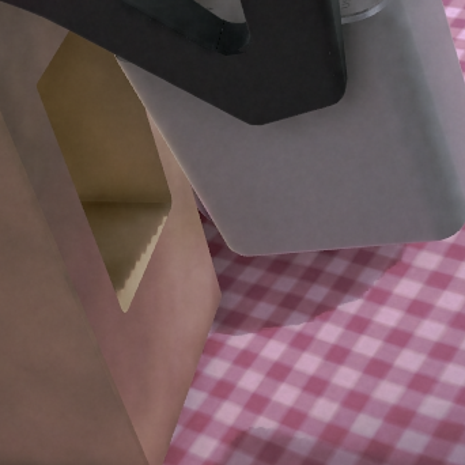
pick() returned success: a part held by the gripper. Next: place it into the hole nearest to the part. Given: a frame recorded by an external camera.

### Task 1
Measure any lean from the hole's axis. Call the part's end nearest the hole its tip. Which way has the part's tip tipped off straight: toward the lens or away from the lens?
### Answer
Away from the lens, by 6°.
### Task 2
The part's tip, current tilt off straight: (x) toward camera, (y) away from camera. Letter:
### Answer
y
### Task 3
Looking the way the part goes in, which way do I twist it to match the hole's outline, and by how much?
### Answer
Clockwise, 8°
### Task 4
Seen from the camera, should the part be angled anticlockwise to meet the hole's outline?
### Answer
No
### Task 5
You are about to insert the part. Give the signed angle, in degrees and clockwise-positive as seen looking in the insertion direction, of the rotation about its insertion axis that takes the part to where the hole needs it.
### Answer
+8°
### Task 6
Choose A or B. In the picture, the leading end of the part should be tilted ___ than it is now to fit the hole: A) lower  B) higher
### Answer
B
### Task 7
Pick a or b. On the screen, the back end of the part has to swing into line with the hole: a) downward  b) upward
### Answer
a
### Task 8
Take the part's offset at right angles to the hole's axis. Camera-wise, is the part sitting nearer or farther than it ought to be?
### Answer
farther
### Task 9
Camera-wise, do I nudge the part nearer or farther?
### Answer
nearer
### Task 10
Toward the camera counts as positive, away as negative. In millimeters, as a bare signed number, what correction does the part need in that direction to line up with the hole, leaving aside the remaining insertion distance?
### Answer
1.9
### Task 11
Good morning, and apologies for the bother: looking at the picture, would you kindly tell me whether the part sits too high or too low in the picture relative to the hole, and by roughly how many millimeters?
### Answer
Too high, by 6.2 mm
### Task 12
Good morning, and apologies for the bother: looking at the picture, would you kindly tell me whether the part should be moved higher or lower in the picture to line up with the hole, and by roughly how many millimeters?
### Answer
Lower, by 6.2 mm
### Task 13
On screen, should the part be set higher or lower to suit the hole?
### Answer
lower
